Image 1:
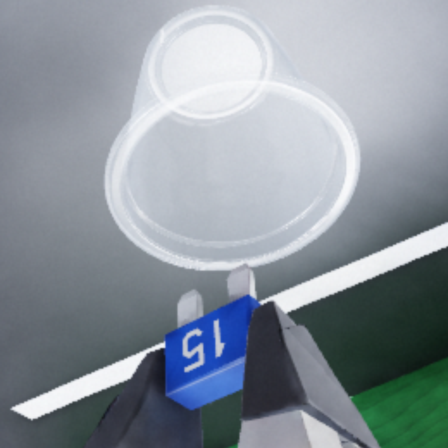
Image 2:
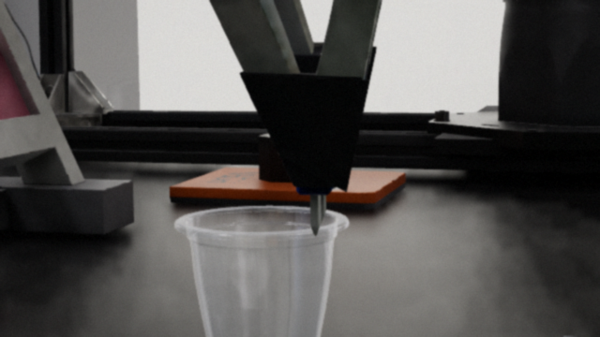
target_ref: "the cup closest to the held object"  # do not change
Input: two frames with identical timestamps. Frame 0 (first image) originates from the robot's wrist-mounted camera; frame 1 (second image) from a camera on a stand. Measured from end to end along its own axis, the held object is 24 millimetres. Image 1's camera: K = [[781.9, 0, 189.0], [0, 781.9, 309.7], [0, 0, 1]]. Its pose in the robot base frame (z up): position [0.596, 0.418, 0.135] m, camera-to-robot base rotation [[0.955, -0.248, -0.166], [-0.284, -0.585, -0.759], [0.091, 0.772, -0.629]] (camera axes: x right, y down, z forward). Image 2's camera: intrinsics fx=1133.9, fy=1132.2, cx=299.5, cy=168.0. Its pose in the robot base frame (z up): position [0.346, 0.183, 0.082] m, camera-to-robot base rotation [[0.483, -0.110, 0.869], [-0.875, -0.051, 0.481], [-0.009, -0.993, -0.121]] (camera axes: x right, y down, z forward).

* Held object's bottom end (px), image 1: [213, 279]
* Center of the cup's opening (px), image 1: [233, 186]
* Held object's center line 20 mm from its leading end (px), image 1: [219, 367]
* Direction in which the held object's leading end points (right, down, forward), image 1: [-0.03, -0.80, 0.60]
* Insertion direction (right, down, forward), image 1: [-0.09, -0.77, 0.63]
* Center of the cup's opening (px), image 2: [262, 218]
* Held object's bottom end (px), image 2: [318, 228]
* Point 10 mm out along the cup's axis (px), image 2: [261, 179]
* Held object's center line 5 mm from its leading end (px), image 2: [318, 207]
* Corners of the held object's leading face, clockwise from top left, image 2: [319, 220], [325, 220], [318, 236], [312, 236]
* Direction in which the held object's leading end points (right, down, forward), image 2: [0.02, 0.98, 0.19]
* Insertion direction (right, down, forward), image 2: [0.01, 0.99, 0.12]
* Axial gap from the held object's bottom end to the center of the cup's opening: 1 mm
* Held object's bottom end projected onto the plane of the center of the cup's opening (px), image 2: [318, 230]
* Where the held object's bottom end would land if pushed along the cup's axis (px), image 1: [213, 276]
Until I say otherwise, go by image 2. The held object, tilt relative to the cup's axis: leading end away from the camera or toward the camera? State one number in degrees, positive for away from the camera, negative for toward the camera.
4
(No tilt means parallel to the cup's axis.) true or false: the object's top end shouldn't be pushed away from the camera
false
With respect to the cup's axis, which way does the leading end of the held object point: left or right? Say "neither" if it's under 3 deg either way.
neither
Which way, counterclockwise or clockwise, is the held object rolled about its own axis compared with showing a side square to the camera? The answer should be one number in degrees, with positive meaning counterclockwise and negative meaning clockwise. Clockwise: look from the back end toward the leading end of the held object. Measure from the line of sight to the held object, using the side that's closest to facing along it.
-6
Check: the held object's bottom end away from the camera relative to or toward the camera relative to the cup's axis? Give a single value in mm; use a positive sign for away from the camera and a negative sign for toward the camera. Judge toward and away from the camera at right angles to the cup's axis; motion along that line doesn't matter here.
-18
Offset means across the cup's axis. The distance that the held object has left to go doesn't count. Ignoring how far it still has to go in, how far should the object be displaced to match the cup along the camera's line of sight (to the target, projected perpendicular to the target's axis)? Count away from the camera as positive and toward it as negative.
+18 mm
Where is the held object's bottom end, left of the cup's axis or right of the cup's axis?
Right
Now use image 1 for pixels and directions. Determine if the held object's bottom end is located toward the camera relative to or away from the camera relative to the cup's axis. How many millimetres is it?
Away, 22 mm
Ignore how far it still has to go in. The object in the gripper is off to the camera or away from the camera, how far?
Away from the camera, 22 mm.
